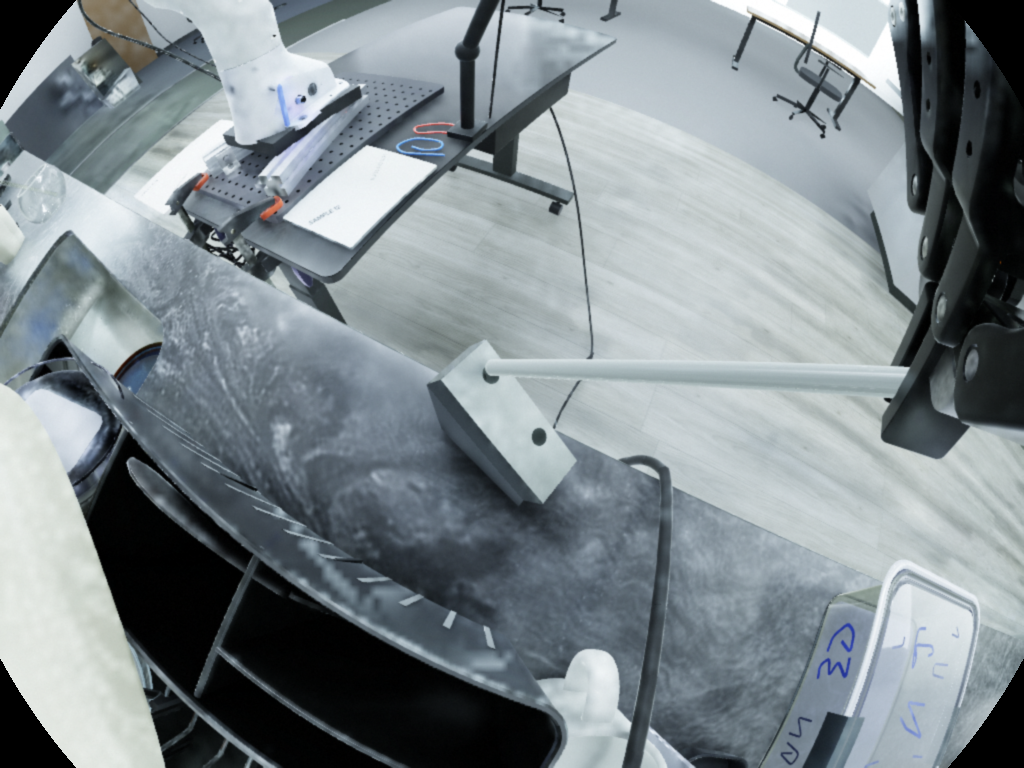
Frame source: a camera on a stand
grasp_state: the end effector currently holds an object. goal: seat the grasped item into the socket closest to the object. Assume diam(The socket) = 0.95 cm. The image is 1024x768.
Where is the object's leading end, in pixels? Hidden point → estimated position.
(491, 367)
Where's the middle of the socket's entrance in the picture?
(491, 374)
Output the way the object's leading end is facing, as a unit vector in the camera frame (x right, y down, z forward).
[-0.64, -0.05, 0.77]
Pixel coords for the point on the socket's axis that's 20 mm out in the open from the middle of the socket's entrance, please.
(512, 368)
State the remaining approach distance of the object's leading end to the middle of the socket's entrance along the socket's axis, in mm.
4.7 mm
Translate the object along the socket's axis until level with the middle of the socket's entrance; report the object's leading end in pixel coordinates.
(487, 368)
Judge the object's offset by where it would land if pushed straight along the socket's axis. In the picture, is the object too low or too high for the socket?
It's too high in the picture.
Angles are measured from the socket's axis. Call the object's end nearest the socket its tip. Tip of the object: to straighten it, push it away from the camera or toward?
Away
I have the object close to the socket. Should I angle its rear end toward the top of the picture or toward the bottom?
Top
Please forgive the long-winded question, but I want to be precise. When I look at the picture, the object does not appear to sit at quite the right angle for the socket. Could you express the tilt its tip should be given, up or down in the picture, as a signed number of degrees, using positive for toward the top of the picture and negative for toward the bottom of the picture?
-11°
